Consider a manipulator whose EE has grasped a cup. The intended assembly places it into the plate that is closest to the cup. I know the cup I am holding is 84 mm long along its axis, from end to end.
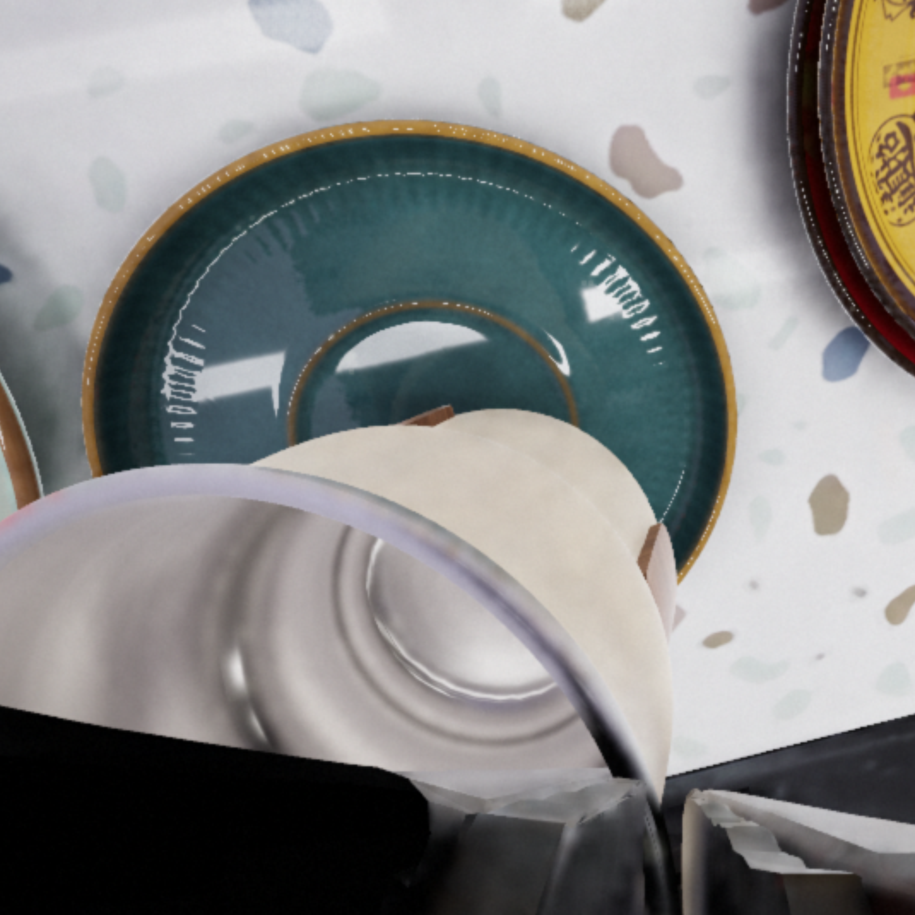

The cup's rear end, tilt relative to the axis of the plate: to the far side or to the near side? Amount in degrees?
12 degrees to the near side

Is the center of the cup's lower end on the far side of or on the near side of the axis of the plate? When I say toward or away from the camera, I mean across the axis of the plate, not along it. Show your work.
Leading end at [509, 561], plate at [433, 459]
Gap along the axis ≈ 22.4 mm
Pushed straight in, it lands at [509, 506]
Its miss has a component of 42.1 px to the far side
Scale that way ≈ 3.87 px/mm
Offset = 42.1 / 3.87 = 10.9 mm
Answer: far side

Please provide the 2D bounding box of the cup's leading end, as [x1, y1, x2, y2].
[363, 408, 665, 707]

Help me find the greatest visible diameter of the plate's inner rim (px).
630

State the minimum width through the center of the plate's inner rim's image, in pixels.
554

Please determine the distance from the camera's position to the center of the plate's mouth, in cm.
16.2 cm
